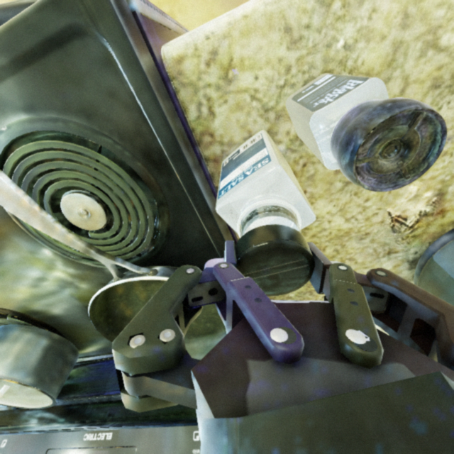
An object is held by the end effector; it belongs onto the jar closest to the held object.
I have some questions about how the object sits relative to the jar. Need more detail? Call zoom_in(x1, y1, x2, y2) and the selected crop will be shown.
zoom_in(220, 190, 330, 300)
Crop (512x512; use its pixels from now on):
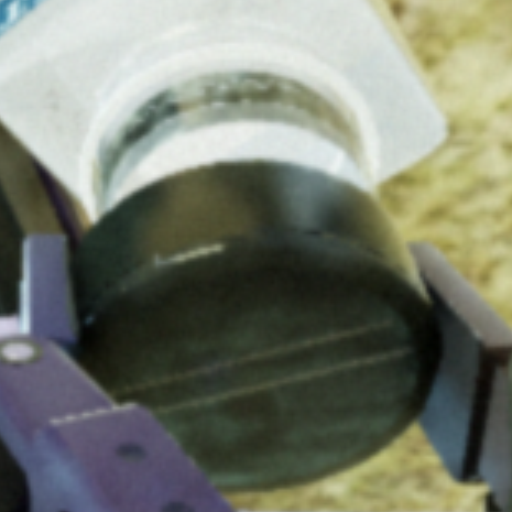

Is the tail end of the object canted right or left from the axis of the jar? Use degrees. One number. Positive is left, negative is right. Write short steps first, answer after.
Leading end at [233, 293]
10 mm back along its center line: [242, 338]
If it were straight, that would be at [241, 338]
The difference has a component of 1.0 px right
At about 6.64 px/mm, that's 1.0 / 6.64 = 0.2 mm
Its tail end leans asin(0.2 / 10) = 1° that way, so its leading end points left
So: -1

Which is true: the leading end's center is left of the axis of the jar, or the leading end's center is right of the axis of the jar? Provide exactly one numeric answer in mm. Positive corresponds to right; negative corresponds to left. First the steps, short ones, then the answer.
Leading end at [233, 293], jar at [238, 229]
Gap along the axis ≈ 17.8 mm
Pushed straight on, it lands at [220, 222]
Its miss has a component of 16.0 px left
Scale that way ≈ 5.79 px/mm
Offset = 16.0 / 5.79 = 2.8 mm
So: -2.8

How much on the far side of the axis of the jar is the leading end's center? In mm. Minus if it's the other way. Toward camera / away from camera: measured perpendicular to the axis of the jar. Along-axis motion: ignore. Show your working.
Leading end at [233, 293], jar at [238, 229]
Gap along the axis ≈ 17.8 mm
Pushed straight on, it lands at [220, 222]
Its miss has a component of 10.0 px closer to the camera
Scale that way ≈ 4.33 px/mm
Offset = 10.0 / 4.33 = 2.3 mm
So: -2.3

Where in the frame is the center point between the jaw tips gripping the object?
[221, 283]

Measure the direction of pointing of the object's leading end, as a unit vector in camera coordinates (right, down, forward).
[0.02, -0.61, 0.80]

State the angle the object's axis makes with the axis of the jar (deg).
1
